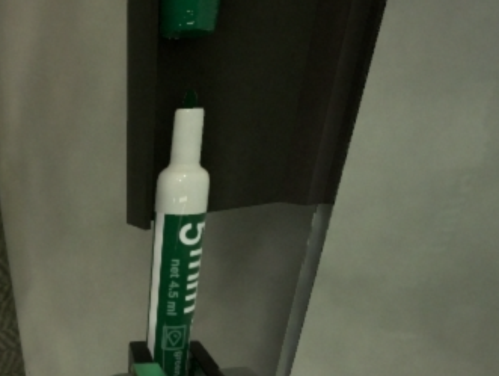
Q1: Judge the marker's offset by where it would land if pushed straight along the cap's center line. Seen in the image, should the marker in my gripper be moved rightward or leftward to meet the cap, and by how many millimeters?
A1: Leftward, 2.9 mm
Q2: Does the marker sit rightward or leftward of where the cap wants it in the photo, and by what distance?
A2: Rightward, 2.9 mm
